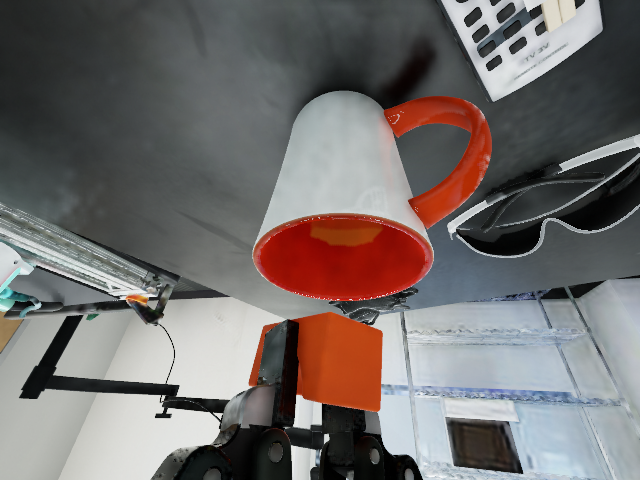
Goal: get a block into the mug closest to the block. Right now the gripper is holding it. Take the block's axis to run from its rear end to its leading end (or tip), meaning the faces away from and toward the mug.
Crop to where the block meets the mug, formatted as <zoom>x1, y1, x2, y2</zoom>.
<zoom>50, 90, 440, 480</zoom>
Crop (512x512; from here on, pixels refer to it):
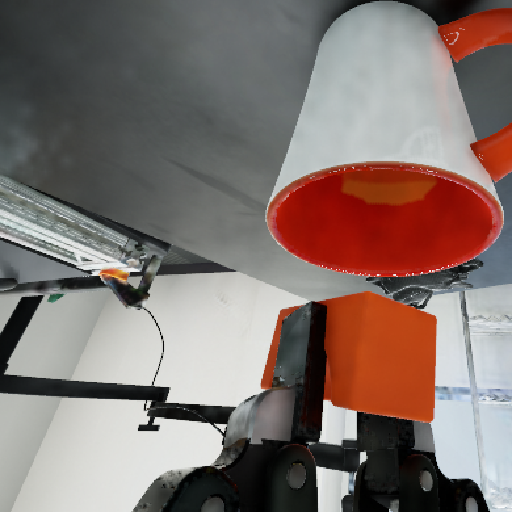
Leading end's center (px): (349, 311)
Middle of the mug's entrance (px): (381, 236)
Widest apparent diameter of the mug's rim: 220 px
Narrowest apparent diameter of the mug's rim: 105 px
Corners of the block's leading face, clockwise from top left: (279, 308), (367, 288), (439, 315), (337, 325)
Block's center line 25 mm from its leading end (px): (336, 387)
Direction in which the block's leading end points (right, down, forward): [0.16, -0.85, 0.51]
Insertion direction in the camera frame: [0.05, -0.83, 0.56]
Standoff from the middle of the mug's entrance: 26.8 mm
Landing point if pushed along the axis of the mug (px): (352, 245)
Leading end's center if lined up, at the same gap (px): (381, 305)

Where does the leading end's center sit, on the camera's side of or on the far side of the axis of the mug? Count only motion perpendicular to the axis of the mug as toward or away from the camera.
Far side

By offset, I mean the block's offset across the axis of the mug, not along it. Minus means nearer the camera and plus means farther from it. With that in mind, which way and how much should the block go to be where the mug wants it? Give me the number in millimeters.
-9.0 mm

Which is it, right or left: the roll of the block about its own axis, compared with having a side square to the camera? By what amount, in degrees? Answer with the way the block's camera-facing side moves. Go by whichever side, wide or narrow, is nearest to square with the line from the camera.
Right, 33°

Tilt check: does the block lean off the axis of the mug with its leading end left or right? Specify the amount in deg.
Right, 6°

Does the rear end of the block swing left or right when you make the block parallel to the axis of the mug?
Right

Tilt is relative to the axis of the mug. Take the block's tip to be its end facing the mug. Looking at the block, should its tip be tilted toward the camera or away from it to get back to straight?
away

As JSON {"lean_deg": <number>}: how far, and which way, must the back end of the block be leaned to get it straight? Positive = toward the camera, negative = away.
{"lean_deg": 3}

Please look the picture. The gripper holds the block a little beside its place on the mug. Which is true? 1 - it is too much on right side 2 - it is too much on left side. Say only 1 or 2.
2

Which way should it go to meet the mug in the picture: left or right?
Right
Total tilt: 7°
